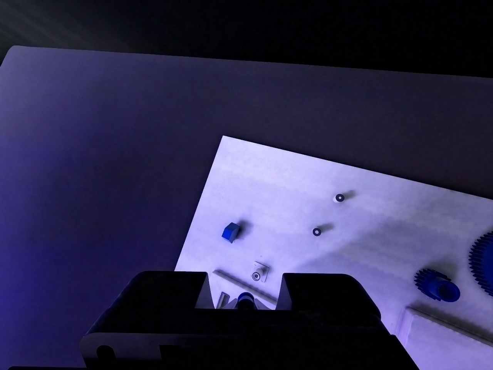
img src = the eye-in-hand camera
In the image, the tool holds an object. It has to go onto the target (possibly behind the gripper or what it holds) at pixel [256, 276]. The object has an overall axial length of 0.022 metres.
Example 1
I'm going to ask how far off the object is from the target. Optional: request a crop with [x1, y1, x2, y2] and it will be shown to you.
[190, 250, 290, 350]
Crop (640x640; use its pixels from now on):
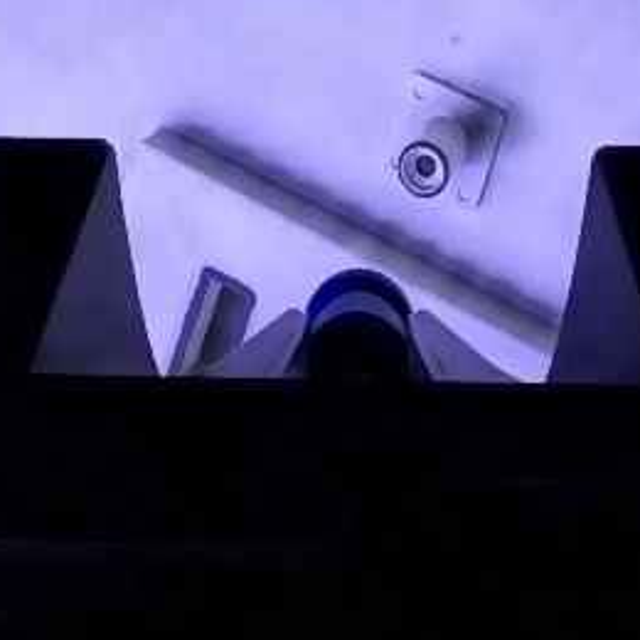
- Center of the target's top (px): x=422, y=170
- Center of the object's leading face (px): x=359, y=330
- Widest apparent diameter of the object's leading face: 129 px
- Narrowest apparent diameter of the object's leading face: 114 px
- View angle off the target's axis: 22 degrees
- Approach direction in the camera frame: [0.28, 0.16, 0.95]
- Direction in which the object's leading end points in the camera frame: [-0.01, 0.24, 0.97]
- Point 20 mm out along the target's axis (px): x=390, y=215
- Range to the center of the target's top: 20.8 cm
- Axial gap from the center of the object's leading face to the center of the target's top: 37.0 mm
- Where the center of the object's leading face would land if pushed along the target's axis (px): x=424, y=225

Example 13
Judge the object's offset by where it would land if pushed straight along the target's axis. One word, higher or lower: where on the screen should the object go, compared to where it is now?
higher
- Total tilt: 17 degrees
